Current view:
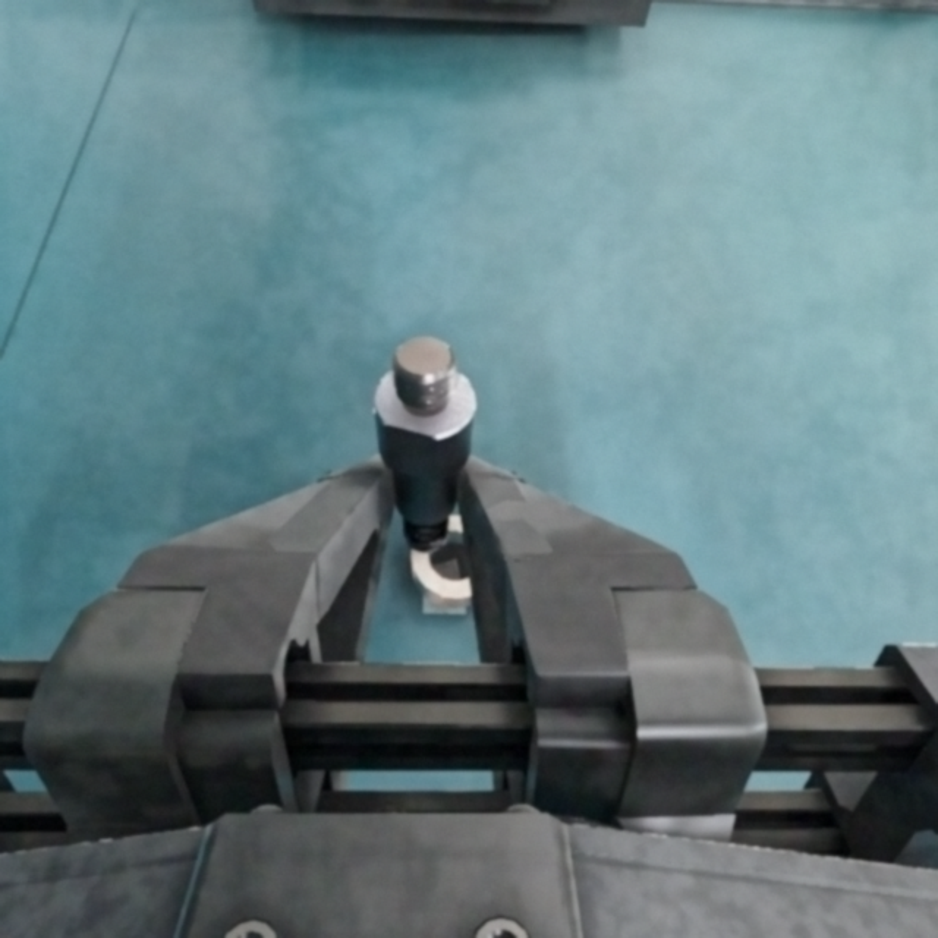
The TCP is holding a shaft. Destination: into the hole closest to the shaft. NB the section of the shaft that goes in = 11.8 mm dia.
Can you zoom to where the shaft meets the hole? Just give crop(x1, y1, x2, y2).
crop(330, 450, 530, 650)
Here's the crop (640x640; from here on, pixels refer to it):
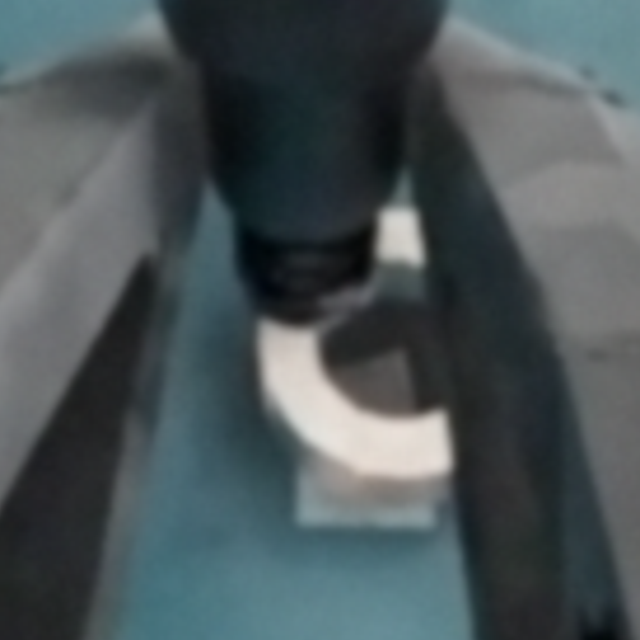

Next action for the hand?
Tilt the shaft's top 6° nearer to the camera, pivoting on its bottom. Move the shaft 8.0 mm to the right and 1.4 mm further from the camera. Then push it straight in.
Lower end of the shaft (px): [308, 278]
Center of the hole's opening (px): [400, 338]
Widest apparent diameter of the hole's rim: 171 px
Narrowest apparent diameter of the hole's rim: 160 px
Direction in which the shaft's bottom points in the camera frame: [-0.05, 0.57, 0.82]
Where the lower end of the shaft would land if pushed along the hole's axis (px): [310, 351]
